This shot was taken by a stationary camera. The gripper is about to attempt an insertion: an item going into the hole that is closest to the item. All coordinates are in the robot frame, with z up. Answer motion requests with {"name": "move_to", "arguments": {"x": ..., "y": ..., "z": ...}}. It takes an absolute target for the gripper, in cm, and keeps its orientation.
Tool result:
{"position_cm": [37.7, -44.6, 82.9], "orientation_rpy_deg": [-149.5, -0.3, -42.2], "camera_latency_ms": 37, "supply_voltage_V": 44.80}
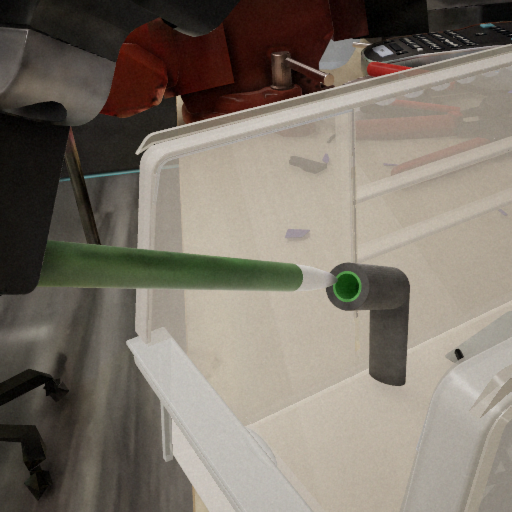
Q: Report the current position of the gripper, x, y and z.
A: [37.7, -44.6, 82.9]
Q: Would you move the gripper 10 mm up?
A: {"name": "move_to", "arguments": {"x": 37.7, "y": -44.6, "z": 83.9}}
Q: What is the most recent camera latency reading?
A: 37 ms
